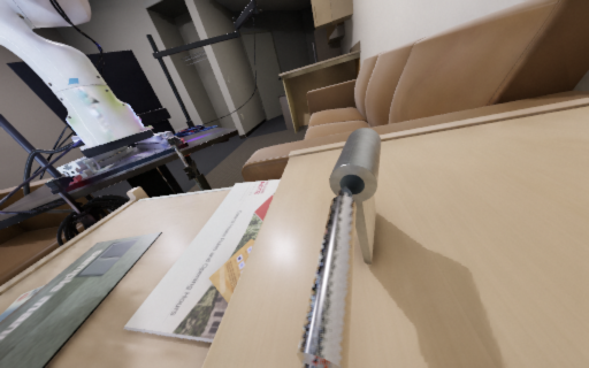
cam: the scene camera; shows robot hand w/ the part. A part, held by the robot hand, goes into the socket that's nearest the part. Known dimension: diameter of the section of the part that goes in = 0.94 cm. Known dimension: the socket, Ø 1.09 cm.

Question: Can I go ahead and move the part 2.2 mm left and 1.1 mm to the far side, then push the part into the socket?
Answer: No. That move goes the wrong way. Tilt the part's back end 5° left and 3° to the far side, pivoting on its leading end. Shift the part 2.2 mm right and 1.1 mm to the far side. Then push it straight in.
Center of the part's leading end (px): (345,187)
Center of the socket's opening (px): (351,184)
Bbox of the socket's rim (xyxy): [339, 174, 364, 194]
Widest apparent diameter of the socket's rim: 25 px
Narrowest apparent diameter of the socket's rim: 20 px
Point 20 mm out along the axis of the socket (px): (343,214)
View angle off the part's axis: 34°
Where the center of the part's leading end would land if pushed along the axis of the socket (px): (347,181)
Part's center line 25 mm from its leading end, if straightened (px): (331,231)
